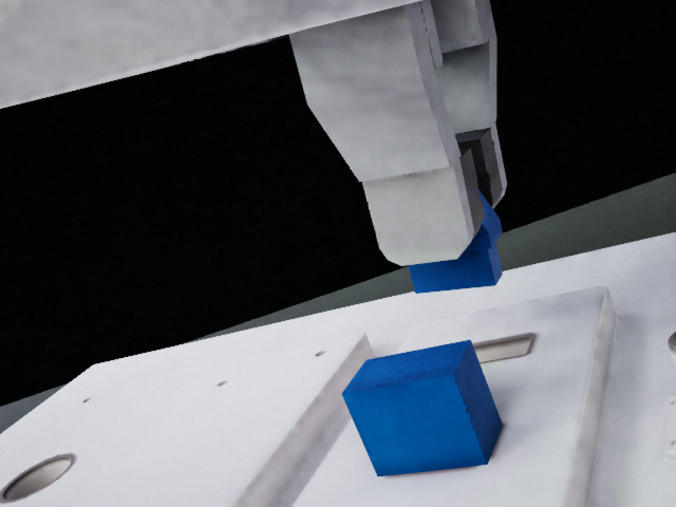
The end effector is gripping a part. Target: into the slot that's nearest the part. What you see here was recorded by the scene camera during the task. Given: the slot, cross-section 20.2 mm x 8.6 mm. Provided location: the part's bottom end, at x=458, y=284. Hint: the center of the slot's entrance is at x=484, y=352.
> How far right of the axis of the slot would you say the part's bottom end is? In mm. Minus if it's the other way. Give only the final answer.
0
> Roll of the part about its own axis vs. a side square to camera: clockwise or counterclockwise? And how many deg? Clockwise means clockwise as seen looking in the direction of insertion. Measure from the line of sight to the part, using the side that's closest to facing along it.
Clockwise, 19°
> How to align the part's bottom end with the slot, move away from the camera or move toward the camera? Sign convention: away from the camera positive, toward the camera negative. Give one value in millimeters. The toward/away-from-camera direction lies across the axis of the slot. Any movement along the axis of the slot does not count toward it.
0
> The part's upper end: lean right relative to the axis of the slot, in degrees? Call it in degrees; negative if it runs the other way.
7
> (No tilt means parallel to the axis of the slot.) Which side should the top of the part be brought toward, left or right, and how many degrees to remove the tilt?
Left, 7°
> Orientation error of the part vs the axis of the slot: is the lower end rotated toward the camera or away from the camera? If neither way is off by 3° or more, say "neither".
neither
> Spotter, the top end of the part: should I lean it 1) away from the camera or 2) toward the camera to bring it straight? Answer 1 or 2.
1
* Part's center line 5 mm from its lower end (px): x=453, y=262
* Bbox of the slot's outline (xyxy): [437, 335, 532, 369]
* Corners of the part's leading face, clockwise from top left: x=423, y=282, x=502, y=274, x=496, y=285, x=415, y=294
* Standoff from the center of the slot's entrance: 17 mm
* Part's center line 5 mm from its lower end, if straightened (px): x=450, y=263
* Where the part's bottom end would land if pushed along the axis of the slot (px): x=484, y=352
